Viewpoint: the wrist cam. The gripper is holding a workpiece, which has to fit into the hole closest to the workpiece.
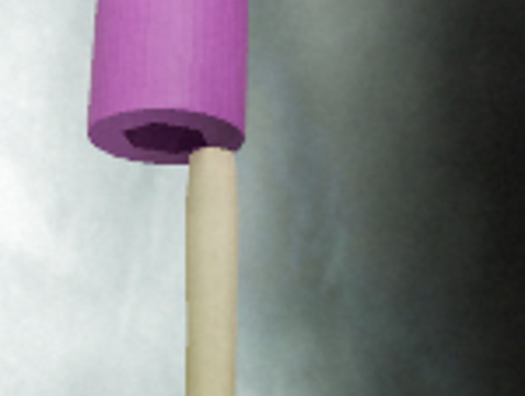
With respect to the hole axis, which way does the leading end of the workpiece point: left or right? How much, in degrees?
0.9° left

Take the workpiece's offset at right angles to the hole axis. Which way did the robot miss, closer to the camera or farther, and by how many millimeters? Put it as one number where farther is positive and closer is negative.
-10.2 mm

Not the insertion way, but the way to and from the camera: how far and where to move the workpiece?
10.2 mm farther from the camera

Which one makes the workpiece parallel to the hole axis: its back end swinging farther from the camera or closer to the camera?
farther

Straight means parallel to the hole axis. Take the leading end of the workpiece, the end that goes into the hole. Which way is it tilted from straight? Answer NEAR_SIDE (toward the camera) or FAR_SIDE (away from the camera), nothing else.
FAR_SIDE

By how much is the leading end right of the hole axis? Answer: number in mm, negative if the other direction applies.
+6.3

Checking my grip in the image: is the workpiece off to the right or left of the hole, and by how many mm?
Right, 6.3 mm
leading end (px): (213, 149)
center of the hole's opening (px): (165, 138)
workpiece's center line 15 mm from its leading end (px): (212, 257)
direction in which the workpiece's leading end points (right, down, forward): [0.00, -0.98, 0.22]
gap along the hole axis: 5.2 mm
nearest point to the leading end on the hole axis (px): (164, 174)
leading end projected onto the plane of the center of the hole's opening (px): (214, 111)
